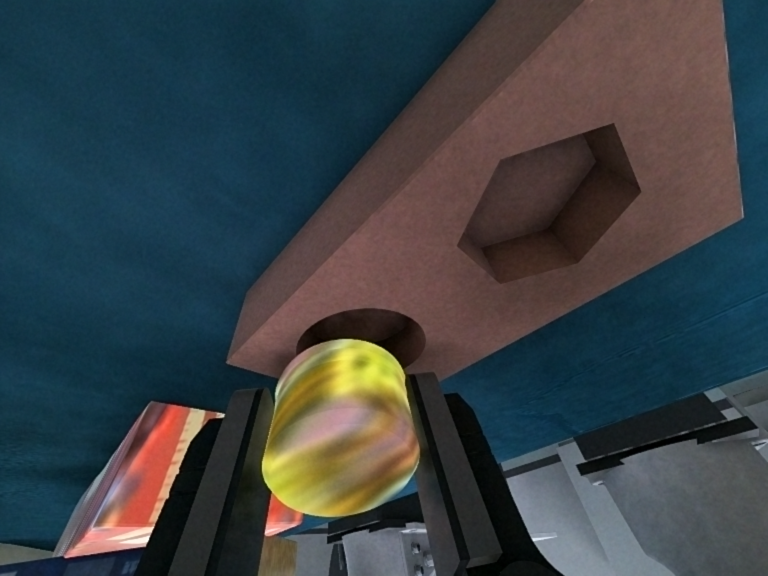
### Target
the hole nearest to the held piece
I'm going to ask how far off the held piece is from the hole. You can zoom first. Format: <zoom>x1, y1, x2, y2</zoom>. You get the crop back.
<zoom>200, 240, 480, 520</zoom>
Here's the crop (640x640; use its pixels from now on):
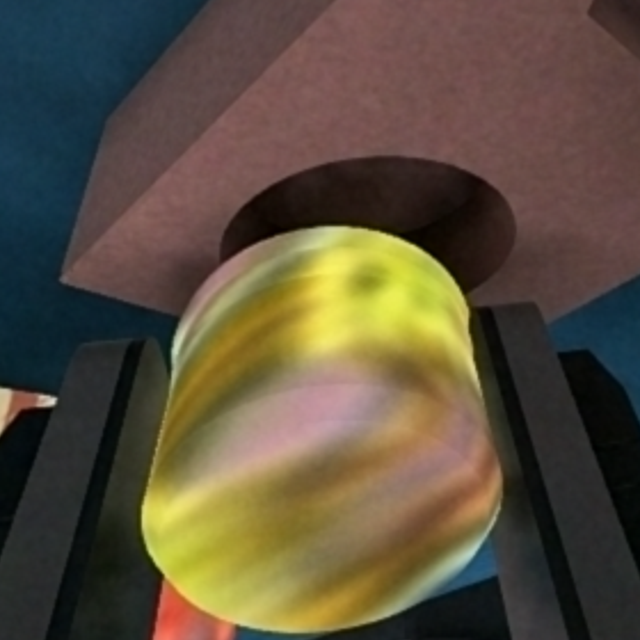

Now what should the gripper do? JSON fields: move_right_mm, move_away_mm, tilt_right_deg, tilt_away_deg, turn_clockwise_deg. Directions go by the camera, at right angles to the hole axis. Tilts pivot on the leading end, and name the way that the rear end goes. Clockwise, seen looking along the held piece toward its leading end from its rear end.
{"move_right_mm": 5.9, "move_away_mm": -5.5, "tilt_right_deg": 0, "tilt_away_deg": 20, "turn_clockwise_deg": 0}

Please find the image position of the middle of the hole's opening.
(370, 252)

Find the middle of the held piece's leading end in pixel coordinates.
(325, 344)

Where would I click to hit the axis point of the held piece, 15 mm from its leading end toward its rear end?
(325, 452)

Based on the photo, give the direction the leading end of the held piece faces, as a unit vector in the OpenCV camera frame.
[-0.13, -0.41, 0.90]

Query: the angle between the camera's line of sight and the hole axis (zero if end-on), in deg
57

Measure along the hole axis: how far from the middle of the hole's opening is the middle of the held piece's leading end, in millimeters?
8.9 mm

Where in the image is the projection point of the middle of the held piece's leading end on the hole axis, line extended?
(374, 318)

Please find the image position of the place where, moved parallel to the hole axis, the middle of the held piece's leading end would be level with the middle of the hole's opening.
(324, 279)

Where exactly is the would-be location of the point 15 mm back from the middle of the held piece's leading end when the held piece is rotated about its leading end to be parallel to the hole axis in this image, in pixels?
(326, 479)

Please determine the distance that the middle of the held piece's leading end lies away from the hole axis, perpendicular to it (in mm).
8.0
